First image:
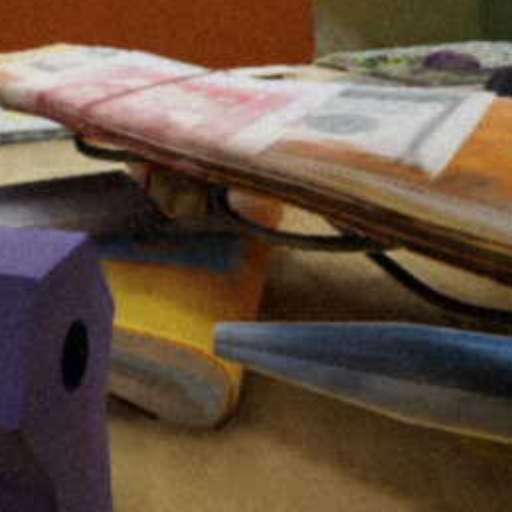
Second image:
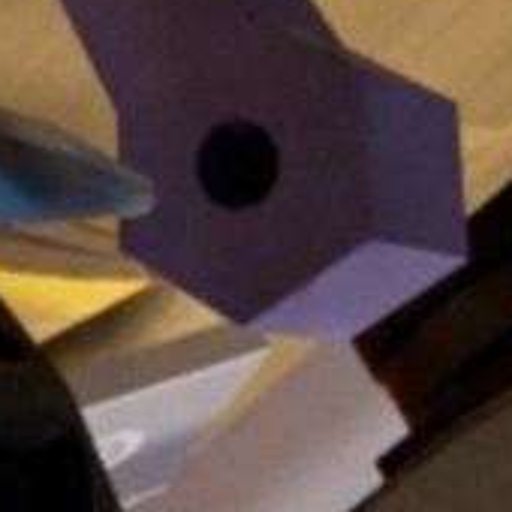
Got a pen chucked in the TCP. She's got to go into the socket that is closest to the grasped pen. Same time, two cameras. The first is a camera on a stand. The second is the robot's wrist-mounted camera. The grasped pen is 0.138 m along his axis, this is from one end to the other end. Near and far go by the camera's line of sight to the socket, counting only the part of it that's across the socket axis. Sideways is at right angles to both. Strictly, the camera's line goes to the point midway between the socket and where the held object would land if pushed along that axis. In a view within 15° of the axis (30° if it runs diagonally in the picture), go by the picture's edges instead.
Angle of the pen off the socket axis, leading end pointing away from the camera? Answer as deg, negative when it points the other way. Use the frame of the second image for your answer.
-1
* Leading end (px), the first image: x=214, y=339
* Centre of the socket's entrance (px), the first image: x=75, y=355
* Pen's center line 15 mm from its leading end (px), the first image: x=355, y=361
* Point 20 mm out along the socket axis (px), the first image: x=234, y=384
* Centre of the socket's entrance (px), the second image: x=236, y=164
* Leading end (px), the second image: x=137, y=193
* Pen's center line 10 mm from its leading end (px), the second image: x=77, y=182
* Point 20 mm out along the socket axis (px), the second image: x=132, y=139
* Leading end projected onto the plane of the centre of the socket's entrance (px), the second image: x=227, y=211
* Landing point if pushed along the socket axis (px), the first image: x=82, y=319

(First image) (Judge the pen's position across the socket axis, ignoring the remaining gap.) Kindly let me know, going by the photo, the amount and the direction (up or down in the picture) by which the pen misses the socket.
Up, 5 mm
